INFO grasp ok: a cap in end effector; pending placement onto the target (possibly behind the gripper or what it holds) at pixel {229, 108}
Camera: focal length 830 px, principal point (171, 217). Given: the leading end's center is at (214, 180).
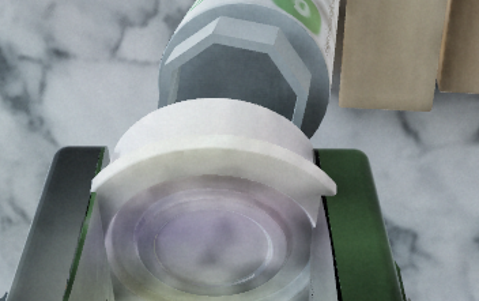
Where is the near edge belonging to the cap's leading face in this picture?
(250, 99)

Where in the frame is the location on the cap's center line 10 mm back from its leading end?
(212, 235)

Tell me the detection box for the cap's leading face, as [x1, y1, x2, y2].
[108, 95, 321, 251]

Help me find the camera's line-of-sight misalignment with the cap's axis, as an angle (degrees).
43

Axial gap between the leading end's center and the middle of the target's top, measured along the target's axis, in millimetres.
18.4 mm

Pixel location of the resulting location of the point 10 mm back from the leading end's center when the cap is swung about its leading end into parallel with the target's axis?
(201, 216)

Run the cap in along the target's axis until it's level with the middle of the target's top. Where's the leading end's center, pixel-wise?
(232, 127)

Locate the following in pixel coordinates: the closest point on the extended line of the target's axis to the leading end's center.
(210, 159)

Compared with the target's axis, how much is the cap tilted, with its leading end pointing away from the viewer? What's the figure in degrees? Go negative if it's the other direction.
-14

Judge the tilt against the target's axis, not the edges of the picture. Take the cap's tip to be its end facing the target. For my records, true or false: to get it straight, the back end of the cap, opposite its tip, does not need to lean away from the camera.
True

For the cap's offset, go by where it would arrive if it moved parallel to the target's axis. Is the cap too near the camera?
No

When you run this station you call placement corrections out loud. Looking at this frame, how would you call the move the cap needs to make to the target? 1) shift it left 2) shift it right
1

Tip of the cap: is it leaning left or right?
Left.

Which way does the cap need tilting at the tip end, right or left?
Right
